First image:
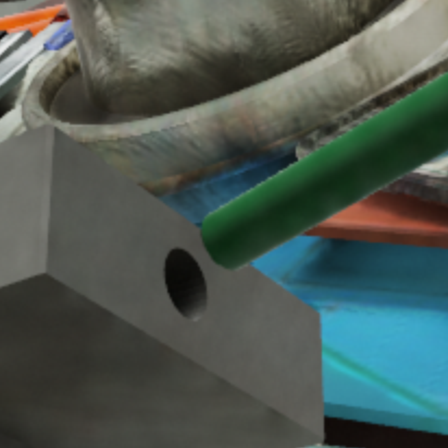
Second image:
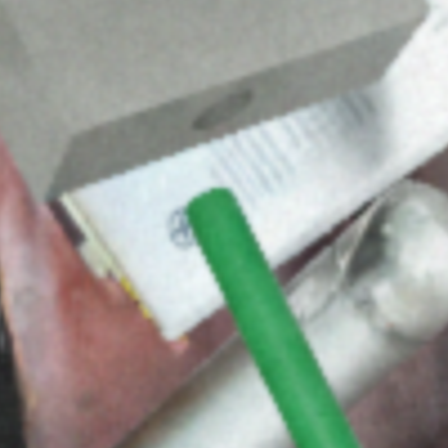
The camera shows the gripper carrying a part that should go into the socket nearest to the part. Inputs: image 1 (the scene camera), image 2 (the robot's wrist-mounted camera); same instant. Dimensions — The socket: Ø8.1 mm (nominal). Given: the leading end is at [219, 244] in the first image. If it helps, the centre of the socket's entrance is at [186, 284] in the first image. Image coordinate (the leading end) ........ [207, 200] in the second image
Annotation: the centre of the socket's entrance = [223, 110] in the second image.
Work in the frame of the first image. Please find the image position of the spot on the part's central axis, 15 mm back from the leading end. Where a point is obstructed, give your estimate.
[331, 179]
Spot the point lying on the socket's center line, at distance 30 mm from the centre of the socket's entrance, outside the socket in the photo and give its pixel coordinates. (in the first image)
[429, 206]
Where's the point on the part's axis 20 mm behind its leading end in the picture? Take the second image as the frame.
[278, 346]
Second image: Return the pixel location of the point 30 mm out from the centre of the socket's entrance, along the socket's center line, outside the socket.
[350, 324]
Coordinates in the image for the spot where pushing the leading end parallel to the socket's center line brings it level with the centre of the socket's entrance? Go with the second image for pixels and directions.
[169, 134]
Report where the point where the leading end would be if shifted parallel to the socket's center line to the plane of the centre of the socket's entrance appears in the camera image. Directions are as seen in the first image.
[145, 268]
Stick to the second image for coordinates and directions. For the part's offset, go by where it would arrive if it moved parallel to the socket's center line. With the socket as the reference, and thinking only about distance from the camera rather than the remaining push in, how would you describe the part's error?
Closer to the camera than the target
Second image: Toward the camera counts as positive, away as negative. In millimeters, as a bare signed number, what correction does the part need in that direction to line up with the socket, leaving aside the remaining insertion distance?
-2.5
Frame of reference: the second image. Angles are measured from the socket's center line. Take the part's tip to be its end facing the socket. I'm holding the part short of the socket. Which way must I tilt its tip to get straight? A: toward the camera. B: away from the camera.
A
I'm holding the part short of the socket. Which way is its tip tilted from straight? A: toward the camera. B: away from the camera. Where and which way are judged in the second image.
B
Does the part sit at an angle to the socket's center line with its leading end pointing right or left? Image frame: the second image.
right
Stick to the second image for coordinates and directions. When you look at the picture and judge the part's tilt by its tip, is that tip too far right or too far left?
The tip is too far right.
